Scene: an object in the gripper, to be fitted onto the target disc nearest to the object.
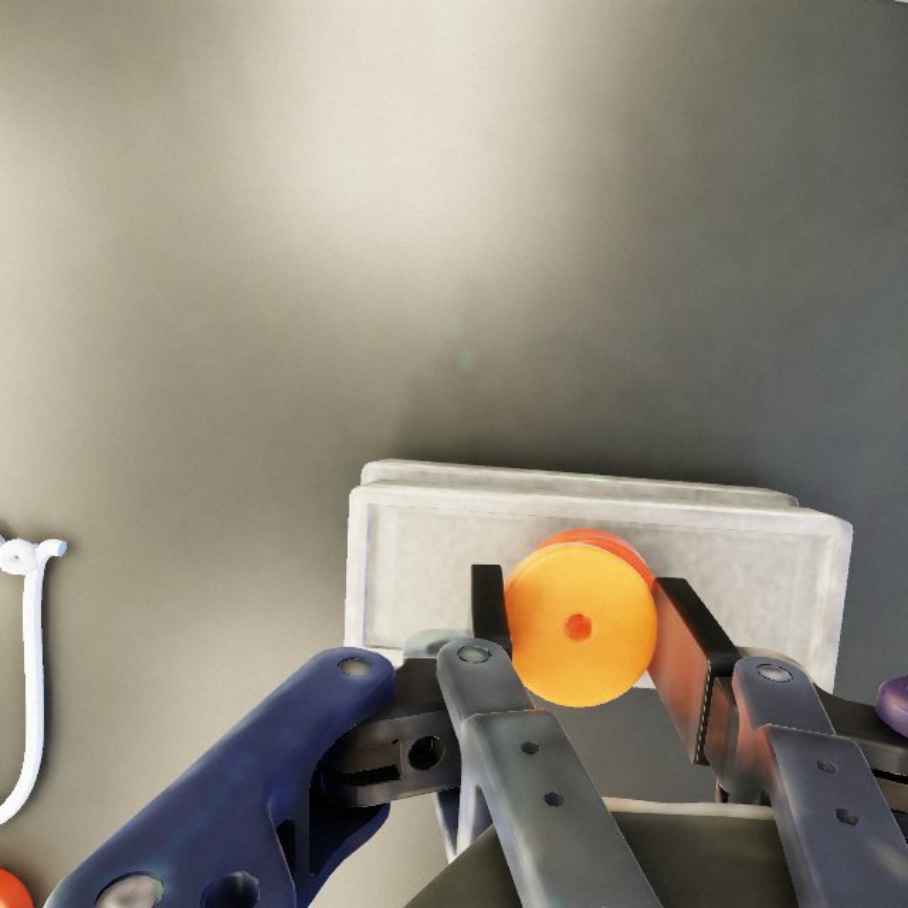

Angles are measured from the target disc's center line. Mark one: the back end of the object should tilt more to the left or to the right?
left

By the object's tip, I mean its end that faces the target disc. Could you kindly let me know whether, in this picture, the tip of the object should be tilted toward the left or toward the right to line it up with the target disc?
The tip should be tilted toward the right.

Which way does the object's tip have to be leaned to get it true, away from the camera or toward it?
Toward

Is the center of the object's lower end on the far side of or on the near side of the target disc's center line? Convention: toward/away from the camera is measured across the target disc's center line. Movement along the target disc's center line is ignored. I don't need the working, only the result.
near side

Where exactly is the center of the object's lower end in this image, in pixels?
x=570, y=617

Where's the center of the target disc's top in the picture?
x=588, y=607

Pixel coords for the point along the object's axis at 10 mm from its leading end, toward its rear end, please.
x=578, y=625

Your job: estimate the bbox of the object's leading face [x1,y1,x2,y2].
[495, 542, 645, 693]

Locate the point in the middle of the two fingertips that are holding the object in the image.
x=572, y=609

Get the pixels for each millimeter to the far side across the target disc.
4.0

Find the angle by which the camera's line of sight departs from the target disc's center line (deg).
19

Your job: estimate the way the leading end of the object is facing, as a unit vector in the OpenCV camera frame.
[0.00, 0.03, 1.00]

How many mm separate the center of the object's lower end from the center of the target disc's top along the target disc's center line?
11.0 mm

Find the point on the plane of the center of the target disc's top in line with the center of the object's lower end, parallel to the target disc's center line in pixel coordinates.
x=567, y=601
